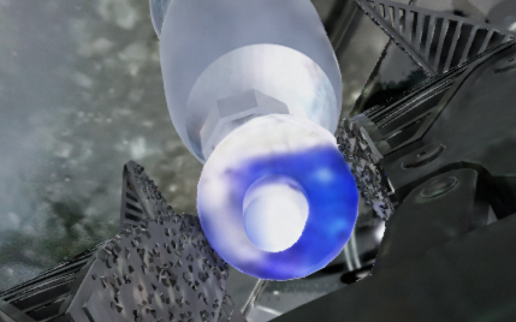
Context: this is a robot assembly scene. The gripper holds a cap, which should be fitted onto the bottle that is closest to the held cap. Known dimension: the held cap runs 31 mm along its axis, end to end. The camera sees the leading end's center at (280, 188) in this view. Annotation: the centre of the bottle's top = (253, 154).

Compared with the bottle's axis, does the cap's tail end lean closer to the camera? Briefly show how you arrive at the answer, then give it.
Leading end at (280, 188)
30 mm back along its center line: (273, 221)
If it were straight, that would be at (302, 268)
The difference has a component of 47.7 px closer to the camera
At about 5.16 px/mm, that's 47.7 / 5.16 = 9.2 mm
Its tail end leans asin(9.2 / 30) = 18° that way, so its leading end points farther from the camera
Final answer: yes
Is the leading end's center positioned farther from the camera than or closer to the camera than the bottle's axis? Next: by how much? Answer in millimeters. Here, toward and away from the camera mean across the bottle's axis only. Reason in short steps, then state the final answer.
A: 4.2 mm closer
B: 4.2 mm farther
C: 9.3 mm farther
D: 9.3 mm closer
Leading end at (280, 188), bottle at (253, 154)
Gap along the axis ≈ 38.0 mm
Pushed straight on, it lands at (259, 115)
Its miss has a component of 35.4 px closer to the camera
Scale that way ≈ 3.8 px/mm
Offset = 35.4 / 3.8 = 9.3 mm
Final answer: D
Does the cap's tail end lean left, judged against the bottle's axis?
yes
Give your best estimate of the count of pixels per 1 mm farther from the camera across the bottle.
3.7
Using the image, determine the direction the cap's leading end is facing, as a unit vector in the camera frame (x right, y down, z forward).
[0.06, -0.11, 0.99]
